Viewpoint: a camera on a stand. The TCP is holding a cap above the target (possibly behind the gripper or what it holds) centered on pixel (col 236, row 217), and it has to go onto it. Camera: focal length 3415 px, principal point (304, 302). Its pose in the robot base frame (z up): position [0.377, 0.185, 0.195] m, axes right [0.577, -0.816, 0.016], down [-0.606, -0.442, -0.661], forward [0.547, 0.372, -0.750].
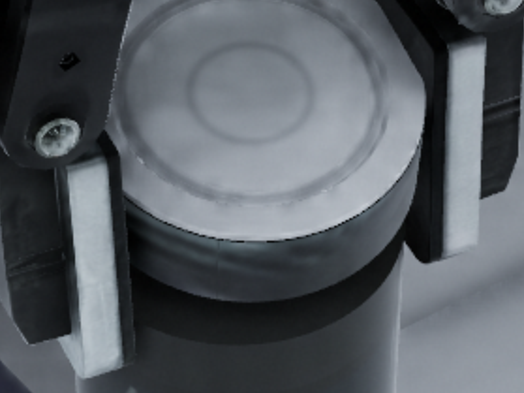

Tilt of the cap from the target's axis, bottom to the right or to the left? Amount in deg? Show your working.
Bottom at (245, 158)
10 mm back along its center line: (249, 107)
If it were straight, that would be at (246, 98)
The difference has a component of 3.2 px to the right
At about 8.73 px/mm, that's 3.2 / 8.73 = 0.4 mm
Its tail end leans asin(0.4 / 10) = 2° that way, so its bottom points to the left
Final answer: Left, 2°
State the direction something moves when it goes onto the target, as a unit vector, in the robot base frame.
[0.00, 0.00, -1.00]
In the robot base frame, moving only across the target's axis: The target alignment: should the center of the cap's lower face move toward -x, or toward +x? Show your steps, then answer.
Move to the right ≈ -1.1 mm, along [0.59, -0.81, 0.00]
Move away from the viewer ≈ -1.3 mm, along [0.81, 0.59, 0.00]
x: -1.1 × 0.59 + -1.3 × 0.81 = -1.7 mm
Final answer: -x
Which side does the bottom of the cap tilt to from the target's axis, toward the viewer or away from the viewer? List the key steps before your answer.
Bottom at (245, 158)
10 mm back along its center line: (249, 107)
If it were straight, that would be at (246, 98)
The difference has a component of 8.4 px toward the viewer
At about 6.22 px/mm, that's 8.4 / 6.22 = 1.4 mm
Its tail end leans asin(1.4 / 10) = 8° that way, so its bottom points away from the viewer
Final answer: Away
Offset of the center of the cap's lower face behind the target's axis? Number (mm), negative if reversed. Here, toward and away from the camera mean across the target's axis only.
+1.3
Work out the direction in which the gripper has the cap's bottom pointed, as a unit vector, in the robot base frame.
[0.09, 0.11, -0.99]
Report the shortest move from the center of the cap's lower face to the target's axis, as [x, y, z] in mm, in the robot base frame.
[-1.7, 0.1, 0.0]
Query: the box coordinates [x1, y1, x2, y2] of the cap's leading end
[75, 24, 416, 301]
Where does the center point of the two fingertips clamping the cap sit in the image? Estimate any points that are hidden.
(249, 275)
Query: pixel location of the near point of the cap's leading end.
(244, 302)
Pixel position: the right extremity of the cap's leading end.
(417, 163)
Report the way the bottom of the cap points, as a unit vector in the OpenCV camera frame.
[-0.05, 0.55, 0.83]
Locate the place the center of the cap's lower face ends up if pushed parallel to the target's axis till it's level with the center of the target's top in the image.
(245, 209)
